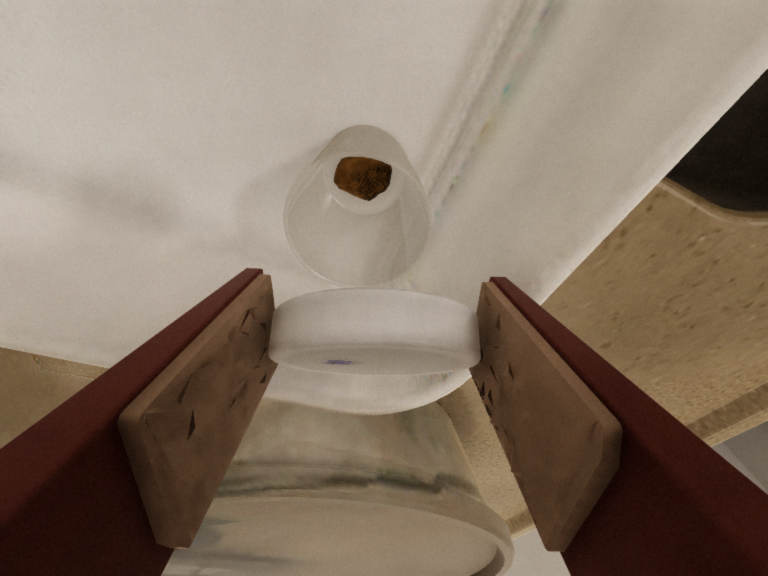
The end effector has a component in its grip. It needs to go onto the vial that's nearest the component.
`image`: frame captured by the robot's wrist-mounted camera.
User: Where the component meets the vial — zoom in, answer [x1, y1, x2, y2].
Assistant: [170, 80, 570, 480]
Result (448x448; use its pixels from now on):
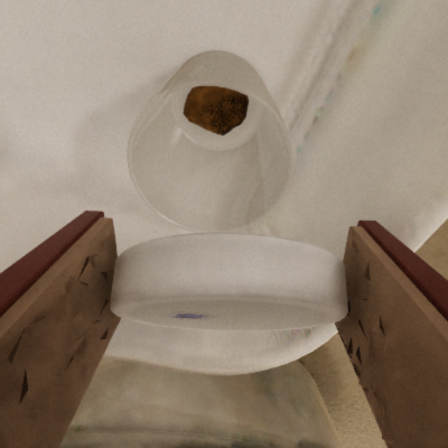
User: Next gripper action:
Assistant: Tilt the component's rear end 31.2° to the near side, pivoting on its leading end. Move the component 6 mm left and 10 mm to the near side. Then push it straight on.
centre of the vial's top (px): (210, 169)
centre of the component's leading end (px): (230, 273)
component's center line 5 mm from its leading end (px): (230, 298)
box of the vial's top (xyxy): [125, 80, 293, 235]
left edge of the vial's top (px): (126, 163)
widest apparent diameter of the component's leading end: 229 px
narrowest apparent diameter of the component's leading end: 65 px
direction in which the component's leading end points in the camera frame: [0.02, -0.92, 0.38]
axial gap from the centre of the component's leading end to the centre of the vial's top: 25 mm
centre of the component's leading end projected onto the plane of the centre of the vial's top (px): (231, 207)
